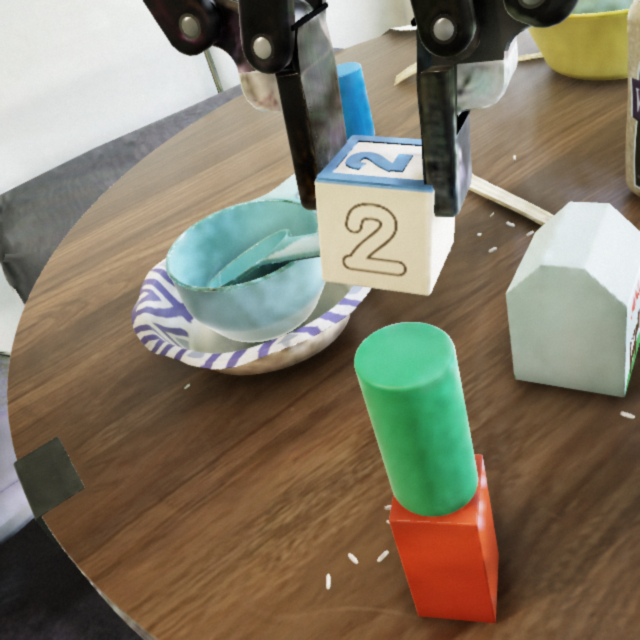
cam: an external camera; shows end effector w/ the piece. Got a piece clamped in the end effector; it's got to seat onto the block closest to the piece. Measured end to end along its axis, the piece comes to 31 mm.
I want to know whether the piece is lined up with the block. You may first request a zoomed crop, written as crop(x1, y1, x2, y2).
crop(220, 90, 550, 420)
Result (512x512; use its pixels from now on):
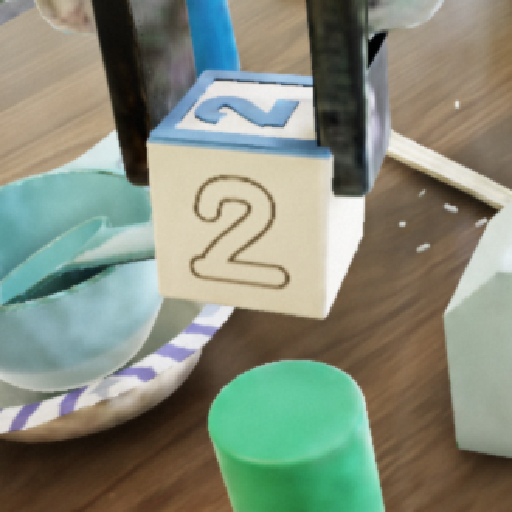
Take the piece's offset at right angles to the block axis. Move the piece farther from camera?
No
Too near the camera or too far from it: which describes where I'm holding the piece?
Too far from it.
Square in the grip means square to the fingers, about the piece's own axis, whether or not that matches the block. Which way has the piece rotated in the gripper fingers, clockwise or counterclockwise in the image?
Counterclockwise
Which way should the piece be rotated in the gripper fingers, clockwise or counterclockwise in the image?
Clockwise
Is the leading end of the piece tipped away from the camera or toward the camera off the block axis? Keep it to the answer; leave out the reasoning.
Toward
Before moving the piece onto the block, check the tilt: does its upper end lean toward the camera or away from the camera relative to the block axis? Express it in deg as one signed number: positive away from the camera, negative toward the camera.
3
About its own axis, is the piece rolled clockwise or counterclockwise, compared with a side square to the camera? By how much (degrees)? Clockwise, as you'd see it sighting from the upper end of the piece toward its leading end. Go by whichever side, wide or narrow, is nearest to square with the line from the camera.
Clockwise, 16 deg
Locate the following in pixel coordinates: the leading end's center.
(263, 266)
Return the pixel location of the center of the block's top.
(284, 407)
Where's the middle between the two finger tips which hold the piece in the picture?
(260, 170)
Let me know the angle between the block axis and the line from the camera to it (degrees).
49 deg
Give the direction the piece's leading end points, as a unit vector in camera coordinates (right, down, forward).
[0.07, 0.82, 0.57]
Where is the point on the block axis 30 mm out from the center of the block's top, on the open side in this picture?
(253, 274)
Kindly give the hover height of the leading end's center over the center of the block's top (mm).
20 mm
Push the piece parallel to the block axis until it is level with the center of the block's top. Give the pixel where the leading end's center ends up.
(282, 348)
